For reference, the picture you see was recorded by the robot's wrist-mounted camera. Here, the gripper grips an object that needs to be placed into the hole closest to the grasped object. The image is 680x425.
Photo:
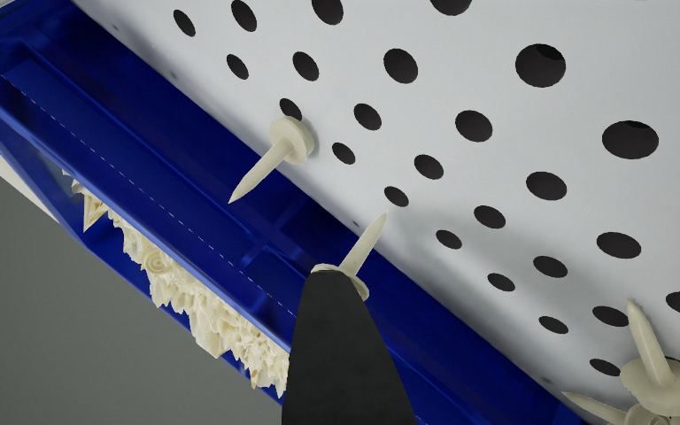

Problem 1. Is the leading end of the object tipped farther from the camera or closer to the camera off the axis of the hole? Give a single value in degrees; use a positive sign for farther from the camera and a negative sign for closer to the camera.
2
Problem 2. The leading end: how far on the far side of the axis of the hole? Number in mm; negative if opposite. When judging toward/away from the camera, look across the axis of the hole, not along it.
-1.5
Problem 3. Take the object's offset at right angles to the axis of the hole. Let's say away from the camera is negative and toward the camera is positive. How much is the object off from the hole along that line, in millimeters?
+1.5 mm
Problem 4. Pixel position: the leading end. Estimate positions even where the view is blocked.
(388, 209)
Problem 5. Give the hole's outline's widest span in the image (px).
28 px
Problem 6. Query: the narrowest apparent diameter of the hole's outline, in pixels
15 px
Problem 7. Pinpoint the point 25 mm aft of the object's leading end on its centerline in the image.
(352, 263)
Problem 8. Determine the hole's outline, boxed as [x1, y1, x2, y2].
[384, 186, 408, 207]
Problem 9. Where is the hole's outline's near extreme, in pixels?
(401, 190)
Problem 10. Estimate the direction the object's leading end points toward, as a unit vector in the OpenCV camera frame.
[0.52, -0.71, 0.48]
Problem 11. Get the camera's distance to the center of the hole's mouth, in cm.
15.9 cm
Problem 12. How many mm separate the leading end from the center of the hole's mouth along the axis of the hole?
6.9 mm
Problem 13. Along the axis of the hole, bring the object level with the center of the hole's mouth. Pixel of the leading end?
(398, 195)
